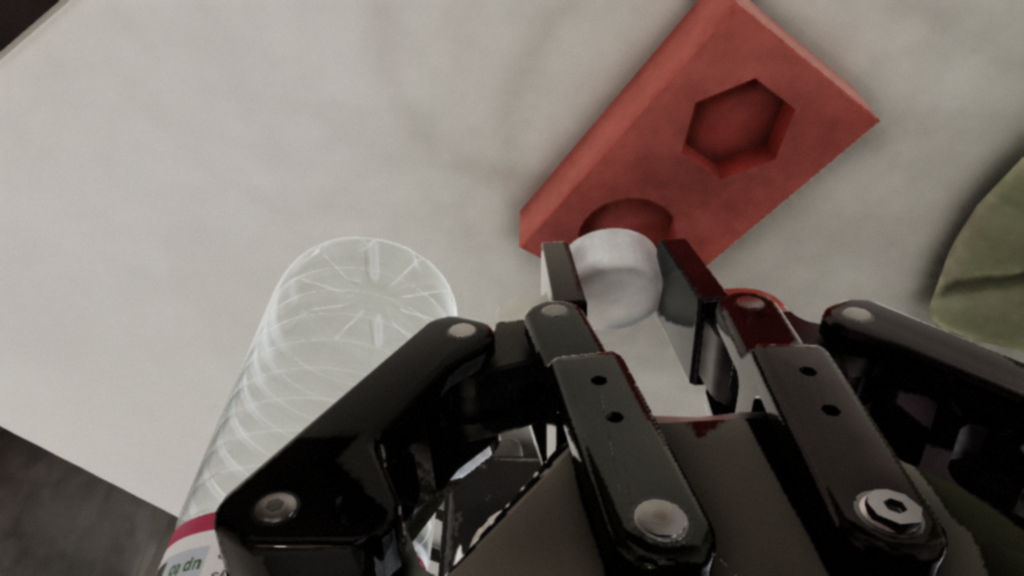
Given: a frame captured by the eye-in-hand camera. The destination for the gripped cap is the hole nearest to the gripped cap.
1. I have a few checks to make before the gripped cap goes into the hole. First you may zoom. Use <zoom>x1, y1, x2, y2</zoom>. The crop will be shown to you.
<zoom>430, 150, 690, 410</zoom>
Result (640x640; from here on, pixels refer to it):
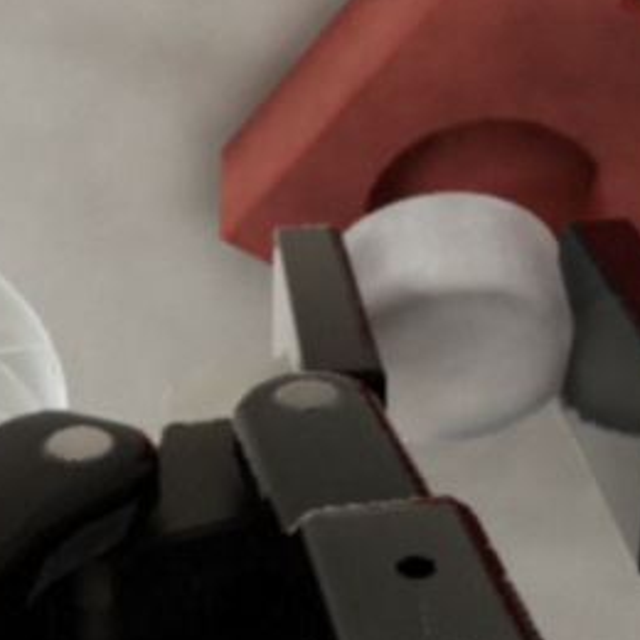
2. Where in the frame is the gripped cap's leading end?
(438, 283)
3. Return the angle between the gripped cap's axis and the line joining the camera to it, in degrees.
46°
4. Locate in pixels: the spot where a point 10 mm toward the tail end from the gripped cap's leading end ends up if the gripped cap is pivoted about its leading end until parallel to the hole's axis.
(446, 345)
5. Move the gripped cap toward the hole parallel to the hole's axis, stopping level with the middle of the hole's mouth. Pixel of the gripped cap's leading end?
(427, 197)
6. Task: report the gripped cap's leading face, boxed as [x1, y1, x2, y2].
[317, 192, 563, 364]
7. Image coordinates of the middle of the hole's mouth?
(484, 217)
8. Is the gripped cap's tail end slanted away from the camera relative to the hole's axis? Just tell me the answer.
Yes
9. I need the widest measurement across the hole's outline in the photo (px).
246 px
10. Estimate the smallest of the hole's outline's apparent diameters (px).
184 px
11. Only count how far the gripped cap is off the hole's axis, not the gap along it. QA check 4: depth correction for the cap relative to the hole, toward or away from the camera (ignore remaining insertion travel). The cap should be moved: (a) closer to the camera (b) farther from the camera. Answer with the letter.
b
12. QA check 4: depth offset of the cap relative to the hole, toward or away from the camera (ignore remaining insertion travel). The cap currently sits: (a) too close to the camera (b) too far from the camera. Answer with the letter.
a
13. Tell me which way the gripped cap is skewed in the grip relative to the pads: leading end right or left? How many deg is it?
Right, 2°
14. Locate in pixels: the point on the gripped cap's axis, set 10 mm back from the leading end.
(448, 350)
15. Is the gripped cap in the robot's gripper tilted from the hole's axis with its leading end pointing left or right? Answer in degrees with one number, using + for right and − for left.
-1
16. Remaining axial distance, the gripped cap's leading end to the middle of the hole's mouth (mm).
15 mm
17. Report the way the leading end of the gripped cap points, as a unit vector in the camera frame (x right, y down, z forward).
[-0.01, -0.74, 0.67]
